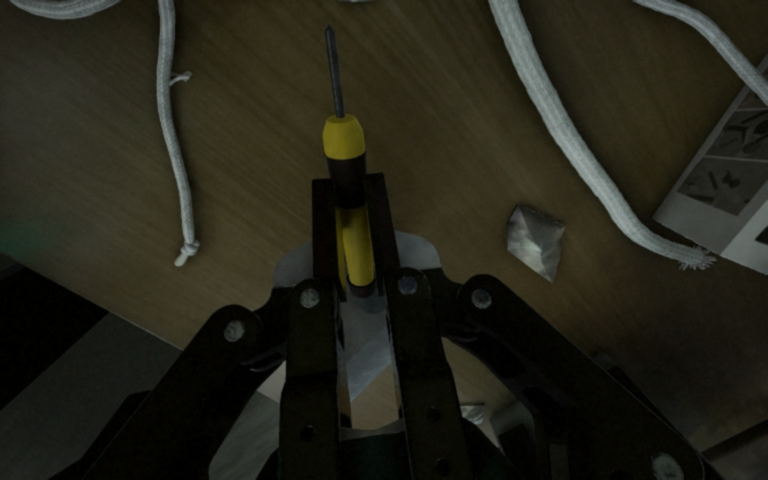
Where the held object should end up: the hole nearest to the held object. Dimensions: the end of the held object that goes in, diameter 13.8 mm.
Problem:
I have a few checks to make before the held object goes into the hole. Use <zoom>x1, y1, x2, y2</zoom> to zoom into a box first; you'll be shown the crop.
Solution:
<zoom>280, 210, 430, 360</zoom>
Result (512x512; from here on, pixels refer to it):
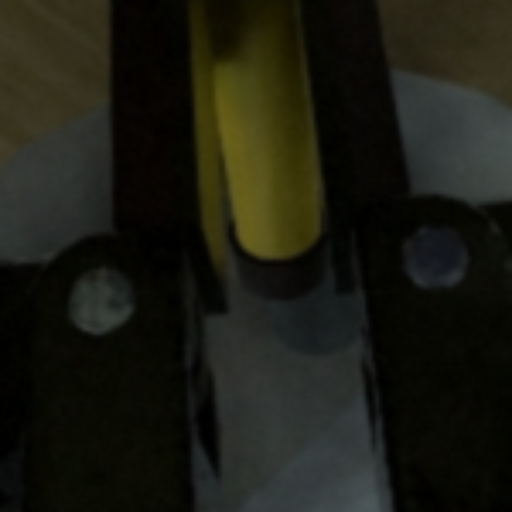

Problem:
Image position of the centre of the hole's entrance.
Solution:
(321, 305)

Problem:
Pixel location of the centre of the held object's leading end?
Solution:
(285, 275)

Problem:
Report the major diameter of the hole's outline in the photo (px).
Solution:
107

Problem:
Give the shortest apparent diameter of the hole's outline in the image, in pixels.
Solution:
94

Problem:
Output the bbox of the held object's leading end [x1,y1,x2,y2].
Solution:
[242, 243, 328, 308]

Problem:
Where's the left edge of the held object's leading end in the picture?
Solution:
(242, 284)

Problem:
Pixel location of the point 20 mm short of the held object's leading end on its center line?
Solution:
(271, 167)

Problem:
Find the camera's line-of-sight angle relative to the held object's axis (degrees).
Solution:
43

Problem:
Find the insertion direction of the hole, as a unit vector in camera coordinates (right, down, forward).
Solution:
[0.10, 0.62, 0.78]

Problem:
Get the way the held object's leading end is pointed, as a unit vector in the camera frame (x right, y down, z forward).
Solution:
[0.05, 0.78, 0.63]

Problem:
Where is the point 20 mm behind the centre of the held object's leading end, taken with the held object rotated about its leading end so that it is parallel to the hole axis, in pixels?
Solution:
(260, 194)

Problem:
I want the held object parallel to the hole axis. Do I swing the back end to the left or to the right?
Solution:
Left

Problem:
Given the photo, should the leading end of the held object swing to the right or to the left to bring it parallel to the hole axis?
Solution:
Right

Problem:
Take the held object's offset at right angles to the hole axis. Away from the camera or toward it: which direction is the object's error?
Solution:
Away from the camera.

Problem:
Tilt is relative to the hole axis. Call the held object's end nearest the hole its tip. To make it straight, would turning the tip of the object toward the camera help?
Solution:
No

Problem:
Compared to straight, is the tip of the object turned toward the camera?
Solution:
Yes

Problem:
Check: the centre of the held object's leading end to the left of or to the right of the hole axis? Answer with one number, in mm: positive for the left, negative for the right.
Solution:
4

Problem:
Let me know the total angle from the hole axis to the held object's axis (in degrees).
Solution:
13
